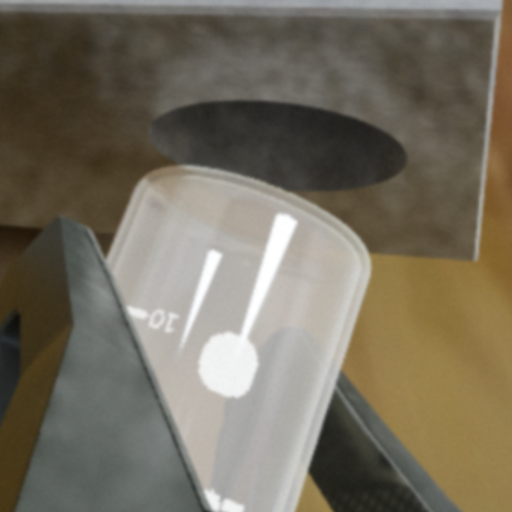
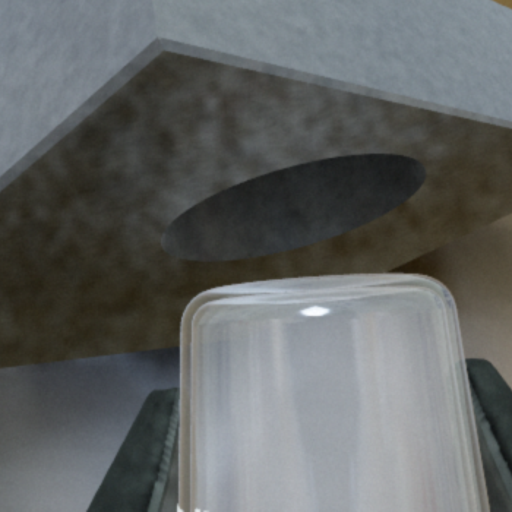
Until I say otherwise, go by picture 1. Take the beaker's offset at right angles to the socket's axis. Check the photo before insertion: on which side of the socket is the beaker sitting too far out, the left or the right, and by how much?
The left, 1 mm
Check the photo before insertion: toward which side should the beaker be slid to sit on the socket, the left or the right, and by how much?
The right, 1 mm
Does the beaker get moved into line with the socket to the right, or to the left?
right
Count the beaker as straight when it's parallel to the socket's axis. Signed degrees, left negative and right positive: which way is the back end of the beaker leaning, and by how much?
-13°
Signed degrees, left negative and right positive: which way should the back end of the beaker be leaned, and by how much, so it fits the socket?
+13°
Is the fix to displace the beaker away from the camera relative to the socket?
No
